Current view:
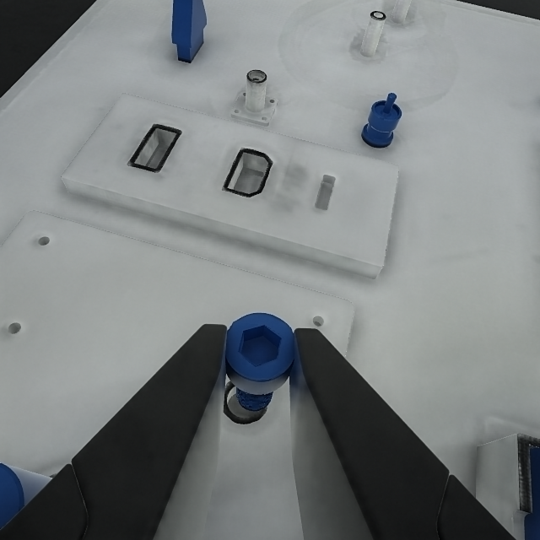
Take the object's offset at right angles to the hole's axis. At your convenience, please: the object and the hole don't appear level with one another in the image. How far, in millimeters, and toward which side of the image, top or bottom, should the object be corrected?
Toward the top, 4 mm

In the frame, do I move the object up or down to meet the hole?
up

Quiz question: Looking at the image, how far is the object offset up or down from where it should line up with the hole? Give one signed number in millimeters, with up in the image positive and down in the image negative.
-4 mm

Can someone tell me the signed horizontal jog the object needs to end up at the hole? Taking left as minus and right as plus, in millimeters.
-2 mm
